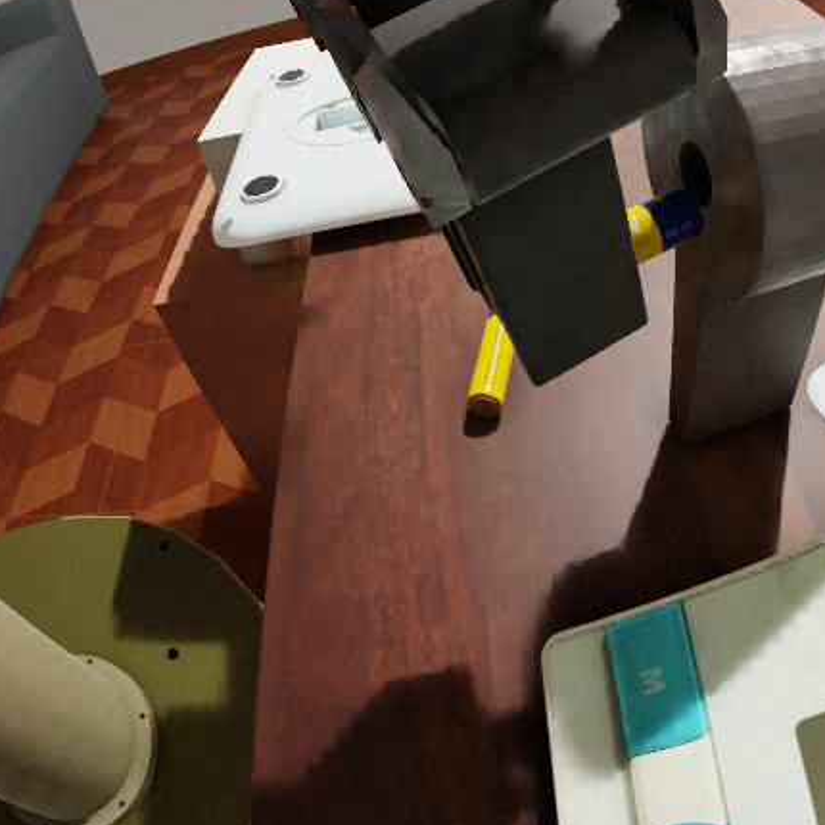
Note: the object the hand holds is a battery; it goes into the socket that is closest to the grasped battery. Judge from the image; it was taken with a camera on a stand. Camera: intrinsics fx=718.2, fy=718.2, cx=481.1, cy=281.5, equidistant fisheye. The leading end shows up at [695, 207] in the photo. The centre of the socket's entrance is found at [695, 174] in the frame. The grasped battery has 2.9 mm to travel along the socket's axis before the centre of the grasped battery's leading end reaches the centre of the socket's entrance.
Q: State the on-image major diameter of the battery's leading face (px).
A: 49 px
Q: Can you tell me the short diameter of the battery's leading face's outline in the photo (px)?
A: 21 px
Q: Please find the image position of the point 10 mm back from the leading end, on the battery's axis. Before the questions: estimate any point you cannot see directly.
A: [653, 227]
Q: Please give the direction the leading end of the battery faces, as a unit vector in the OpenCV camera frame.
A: [0.90, -0.42, 0.13]
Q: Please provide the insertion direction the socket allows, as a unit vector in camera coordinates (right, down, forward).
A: [0.96, -0.26, 0.11]
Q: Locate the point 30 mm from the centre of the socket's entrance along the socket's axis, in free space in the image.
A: [554, 209]
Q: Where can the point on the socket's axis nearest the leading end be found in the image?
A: [682, 177]
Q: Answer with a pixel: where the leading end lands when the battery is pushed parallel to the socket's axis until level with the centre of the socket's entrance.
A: [708, 204]
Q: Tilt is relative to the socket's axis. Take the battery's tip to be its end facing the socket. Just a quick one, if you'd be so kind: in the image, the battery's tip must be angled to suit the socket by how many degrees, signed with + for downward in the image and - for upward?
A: +10°
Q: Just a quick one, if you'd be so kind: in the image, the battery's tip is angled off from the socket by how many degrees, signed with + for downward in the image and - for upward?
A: -10°
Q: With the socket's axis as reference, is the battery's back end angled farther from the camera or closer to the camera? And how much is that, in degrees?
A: closer, 2°
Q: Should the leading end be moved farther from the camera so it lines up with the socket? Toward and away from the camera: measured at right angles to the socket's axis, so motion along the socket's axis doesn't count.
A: yes
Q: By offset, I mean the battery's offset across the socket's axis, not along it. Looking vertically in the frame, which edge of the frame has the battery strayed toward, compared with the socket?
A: The bottom edge
